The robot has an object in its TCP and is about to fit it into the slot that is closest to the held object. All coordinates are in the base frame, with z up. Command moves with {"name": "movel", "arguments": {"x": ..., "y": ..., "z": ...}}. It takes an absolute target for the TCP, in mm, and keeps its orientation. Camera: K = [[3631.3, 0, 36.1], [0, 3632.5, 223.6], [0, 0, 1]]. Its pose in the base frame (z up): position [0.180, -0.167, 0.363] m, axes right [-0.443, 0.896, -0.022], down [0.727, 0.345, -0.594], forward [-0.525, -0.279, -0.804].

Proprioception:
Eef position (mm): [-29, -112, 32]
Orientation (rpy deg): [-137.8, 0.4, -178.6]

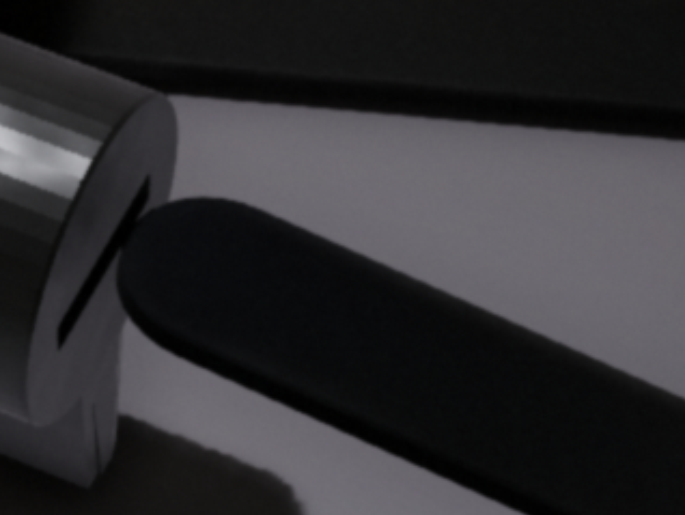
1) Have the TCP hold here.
{"name": "movel", "arguments": {"x": -29, "y": -112, "z": 32}}
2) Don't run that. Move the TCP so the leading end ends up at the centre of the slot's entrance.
{"name": "movel", "arguments": {"x": -31, "y": -116, "z": 24}}
